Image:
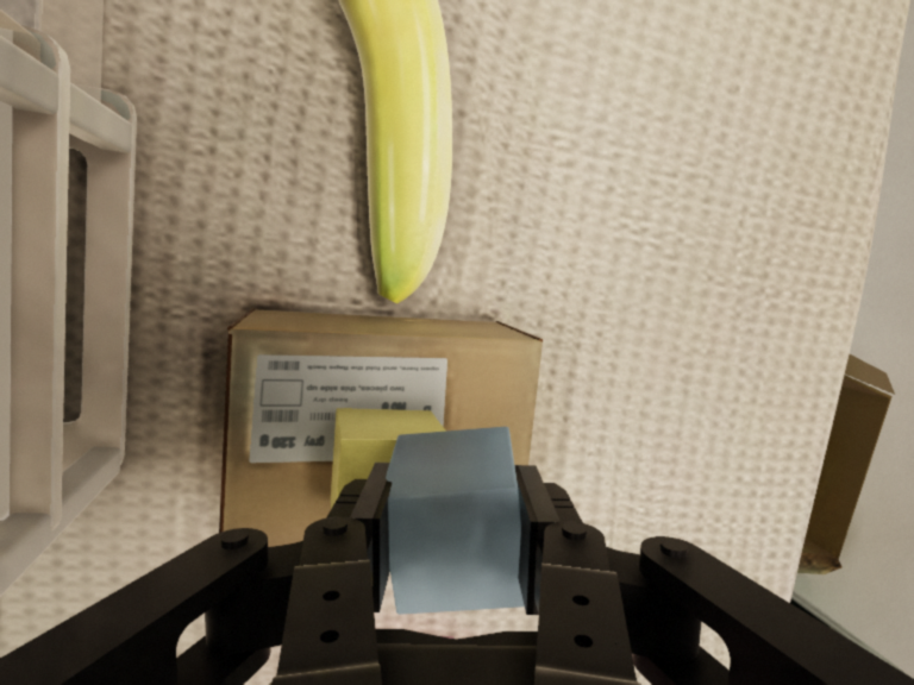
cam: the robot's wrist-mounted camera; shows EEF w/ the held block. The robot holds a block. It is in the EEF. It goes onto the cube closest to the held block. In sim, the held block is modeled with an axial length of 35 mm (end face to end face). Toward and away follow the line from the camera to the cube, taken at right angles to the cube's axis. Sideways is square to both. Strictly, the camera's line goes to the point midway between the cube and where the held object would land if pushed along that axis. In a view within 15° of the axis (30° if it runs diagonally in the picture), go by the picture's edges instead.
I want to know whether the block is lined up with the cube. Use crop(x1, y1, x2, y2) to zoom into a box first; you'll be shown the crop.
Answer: crop(260, 300, 600, 640)
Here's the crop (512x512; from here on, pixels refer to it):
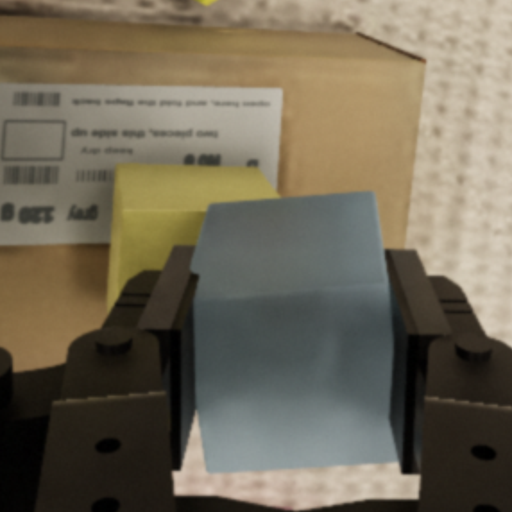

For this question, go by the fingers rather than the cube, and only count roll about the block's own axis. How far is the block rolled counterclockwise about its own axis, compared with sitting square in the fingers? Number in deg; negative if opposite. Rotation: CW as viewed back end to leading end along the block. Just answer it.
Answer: 7.1

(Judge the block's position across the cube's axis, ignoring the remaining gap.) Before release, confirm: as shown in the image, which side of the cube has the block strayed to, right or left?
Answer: Right

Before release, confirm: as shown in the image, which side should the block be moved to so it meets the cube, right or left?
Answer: Left

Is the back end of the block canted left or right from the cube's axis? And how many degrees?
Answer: 16.5 deg left

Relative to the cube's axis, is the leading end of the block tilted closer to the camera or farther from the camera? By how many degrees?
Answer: 1.3 deg closer

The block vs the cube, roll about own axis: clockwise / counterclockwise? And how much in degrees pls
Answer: 11.7 deg counterclockwise

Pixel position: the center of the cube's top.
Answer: (202, 290)

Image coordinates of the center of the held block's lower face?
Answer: (299, 271)

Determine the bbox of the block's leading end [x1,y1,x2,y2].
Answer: [207, 188, 387, 348]

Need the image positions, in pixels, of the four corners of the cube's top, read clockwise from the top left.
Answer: (120, 208), (292, 210), (278, 367), (110, 373)

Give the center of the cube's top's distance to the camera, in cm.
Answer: 17.8 cm

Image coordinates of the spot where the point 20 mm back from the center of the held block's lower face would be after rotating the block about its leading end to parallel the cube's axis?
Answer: (325, 315)

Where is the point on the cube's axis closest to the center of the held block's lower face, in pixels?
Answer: (206, 304)

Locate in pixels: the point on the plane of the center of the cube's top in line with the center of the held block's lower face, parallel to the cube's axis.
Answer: (292, 259)

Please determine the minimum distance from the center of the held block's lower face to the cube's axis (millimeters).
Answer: 19.8
